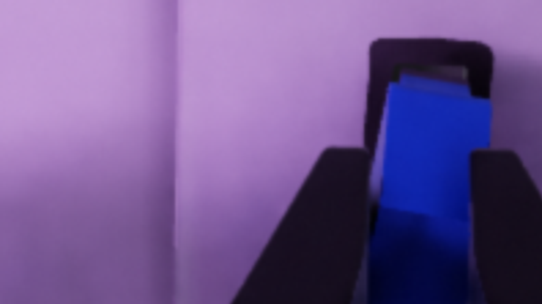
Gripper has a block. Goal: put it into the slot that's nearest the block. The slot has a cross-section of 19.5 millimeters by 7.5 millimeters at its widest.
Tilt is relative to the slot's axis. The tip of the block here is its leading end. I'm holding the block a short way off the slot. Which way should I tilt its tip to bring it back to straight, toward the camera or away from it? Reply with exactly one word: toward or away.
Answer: away
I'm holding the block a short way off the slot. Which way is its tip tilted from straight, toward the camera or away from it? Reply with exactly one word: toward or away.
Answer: toward
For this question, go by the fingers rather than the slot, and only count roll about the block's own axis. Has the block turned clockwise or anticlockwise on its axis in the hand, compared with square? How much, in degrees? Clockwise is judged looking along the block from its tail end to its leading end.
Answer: clockwise, 10 deg
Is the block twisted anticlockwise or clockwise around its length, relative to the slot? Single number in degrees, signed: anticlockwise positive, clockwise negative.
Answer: -8
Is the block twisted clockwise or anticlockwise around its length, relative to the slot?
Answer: clockwise
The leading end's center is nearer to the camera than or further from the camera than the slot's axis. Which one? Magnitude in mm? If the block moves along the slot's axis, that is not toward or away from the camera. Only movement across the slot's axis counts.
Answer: nearer, 0.4 mm
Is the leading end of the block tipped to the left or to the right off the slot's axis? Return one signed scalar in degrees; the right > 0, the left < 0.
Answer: 0
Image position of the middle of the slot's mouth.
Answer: (425, 159)
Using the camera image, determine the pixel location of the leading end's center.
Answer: (417, 160)
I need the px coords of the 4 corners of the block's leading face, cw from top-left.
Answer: (401, 67), (468, 79), (432, 249), (368, 238)
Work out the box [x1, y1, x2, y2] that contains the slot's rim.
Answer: [383, 62, 468, 253]
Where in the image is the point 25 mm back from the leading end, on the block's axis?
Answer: (420, 262)
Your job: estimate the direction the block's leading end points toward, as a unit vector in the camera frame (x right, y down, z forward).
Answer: [0.03, -0.33, 0.94]
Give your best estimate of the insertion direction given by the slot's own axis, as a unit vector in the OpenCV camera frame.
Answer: [0.04, -0.25, 0.97]
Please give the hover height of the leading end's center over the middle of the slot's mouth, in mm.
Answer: 1.7 mm
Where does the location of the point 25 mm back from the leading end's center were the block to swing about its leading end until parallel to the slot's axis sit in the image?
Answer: (418, 239)
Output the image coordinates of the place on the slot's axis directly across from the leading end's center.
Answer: (425, 163)
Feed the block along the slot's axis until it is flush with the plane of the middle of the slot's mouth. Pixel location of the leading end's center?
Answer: (417, 155)
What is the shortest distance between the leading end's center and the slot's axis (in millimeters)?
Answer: 0.9 mm
